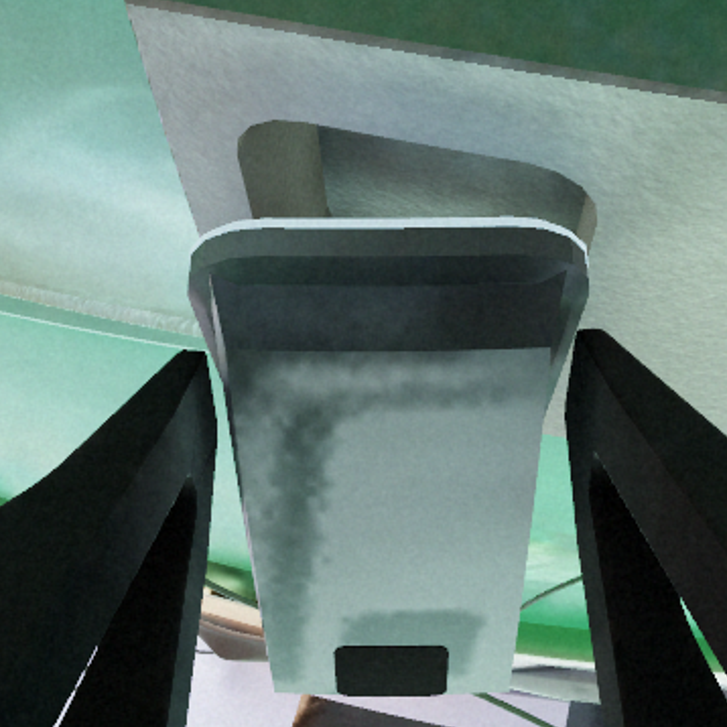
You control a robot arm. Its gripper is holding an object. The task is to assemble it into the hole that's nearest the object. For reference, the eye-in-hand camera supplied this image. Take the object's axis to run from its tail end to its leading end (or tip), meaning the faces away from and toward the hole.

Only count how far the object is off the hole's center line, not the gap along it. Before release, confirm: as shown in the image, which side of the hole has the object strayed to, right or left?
Left
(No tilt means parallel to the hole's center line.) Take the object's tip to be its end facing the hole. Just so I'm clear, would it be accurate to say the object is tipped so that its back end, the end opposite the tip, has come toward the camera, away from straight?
Yes
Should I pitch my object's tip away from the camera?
No.
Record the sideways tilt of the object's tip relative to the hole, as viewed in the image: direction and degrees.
Left, 14°
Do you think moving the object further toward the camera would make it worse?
Yes
